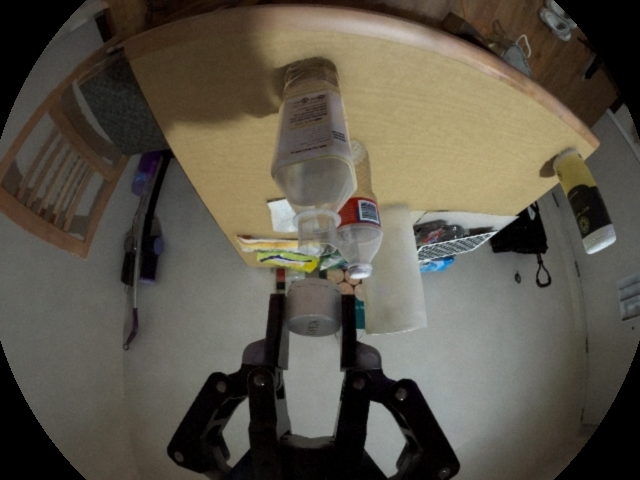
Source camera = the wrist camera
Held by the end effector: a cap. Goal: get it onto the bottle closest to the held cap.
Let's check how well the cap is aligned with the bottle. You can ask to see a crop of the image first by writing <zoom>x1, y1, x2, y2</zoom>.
<zoom>230, 190, 370, 330</zoom>
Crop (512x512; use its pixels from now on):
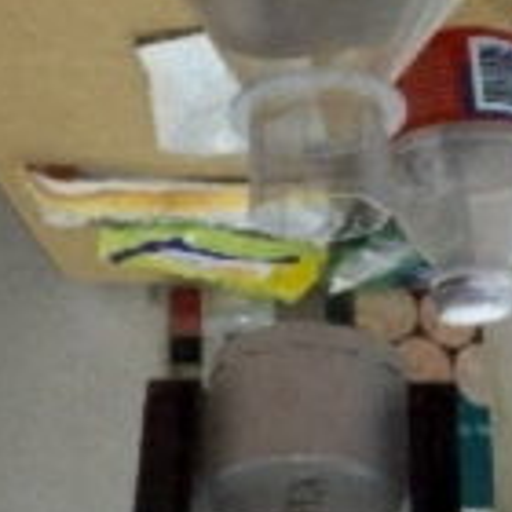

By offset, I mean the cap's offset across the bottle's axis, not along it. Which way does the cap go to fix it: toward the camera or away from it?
Away from the camera, 10 mm.

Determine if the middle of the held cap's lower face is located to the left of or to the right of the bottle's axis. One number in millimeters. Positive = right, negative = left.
-2

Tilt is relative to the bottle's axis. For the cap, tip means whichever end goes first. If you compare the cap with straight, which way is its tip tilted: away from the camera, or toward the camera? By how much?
Away from the camera, 20.3 degrees

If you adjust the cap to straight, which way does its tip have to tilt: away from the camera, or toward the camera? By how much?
Toward the camera, 20.3 degrees

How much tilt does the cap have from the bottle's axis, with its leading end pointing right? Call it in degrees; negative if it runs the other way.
+3.8

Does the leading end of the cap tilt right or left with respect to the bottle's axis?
right
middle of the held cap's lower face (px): [310, 377]
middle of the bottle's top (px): [320, 218]
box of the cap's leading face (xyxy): [210, 321, 412, 422]
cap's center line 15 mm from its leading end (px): [305, 466]
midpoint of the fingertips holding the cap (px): [307, 403]
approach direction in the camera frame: [-0.03, -0.92, 0.38]
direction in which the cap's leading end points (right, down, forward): [0.04, -0.73, 0.68]
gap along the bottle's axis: 30 mm
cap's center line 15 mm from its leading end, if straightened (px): [312, 474]
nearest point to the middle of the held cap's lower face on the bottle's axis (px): [324, 386]
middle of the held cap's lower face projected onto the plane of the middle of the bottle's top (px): [306, 197]
